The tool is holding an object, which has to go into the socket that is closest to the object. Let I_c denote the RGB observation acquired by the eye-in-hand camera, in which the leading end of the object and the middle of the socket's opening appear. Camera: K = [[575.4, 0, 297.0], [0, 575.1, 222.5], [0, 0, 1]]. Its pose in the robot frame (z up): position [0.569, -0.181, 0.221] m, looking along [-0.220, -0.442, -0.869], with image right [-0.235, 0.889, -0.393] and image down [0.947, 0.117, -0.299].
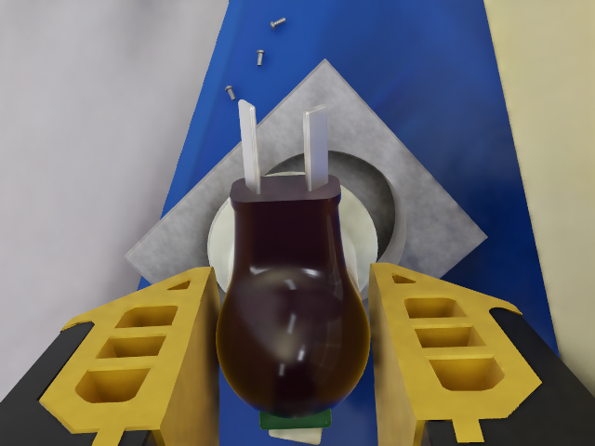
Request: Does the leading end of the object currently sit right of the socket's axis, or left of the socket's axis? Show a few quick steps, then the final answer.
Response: Leading end at [292, 249], socket at [323, 233]
Gap along the axis ≈ 6.4 mm
Pushed straight in, it lands at [293, 243]
Its miss has a component of 31.4 px left
Scale that way ≈ 3.32 px/mm
Offset = 31.4 / 3.32 = 9.5 mm
Answer: Left

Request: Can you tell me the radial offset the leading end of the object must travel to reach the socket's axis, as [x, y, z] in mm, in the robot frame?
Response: [-4.9, 8.2, -2.1]

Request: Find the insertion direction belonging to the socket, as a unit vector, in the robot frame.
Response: [-0.44, -0.46, -0.77]

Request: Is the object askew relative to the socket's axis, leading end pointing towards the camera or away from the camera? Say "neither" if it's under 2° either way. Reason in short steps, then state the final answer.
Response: If it were straight, the object would be seen about 16° from end-on
It's seen about 29° from end-on
Its back end leans 29 - 16 = 13° away from the camera, so its leading end points towards the camera
Answer: Towards

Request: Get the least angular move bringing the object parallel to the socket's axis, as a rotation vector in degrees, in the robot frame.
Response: [3, -11, 5]

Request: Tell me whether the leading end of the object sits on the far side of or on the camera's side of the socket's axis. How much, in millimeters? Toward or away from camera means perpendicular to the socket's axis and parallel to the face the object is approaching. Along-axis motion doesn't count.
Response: Far side, 2.5 mm

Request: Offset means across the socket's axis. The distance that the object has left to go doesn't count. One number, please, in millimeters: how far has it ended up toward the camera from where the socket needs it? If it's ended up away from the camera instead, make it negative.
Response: -2.5 mm

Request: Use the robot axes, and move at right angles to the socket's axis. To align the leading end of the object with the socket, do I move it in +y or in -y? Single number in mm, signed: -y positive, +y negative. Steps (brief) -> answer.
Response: Move right ≈ 9.4 mm, along [-0.29, 0.89, -0.36]
Move away from the camera ≈ -2.5 mm, along [0.85, 0.07, -0.52]
y: 9.4 × 0.89 + -2.5 × 0.07 = 8.2 mm
Answer: -8.2

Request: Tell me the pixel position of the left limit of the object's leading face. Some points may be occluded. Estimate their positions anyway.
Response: [209, 254]

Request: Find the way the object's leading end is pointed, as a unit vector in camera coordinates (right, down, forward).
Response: [-0.01, -0.44, 0.90]

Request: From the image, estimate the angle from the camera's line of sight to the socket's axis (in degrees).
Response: 15°

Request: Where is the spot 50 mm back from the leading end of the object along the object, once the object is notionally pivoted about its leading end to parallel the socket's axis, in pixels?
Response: [290, 317]

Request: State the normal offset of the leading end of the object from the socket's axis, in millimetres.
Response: 9.8 mm
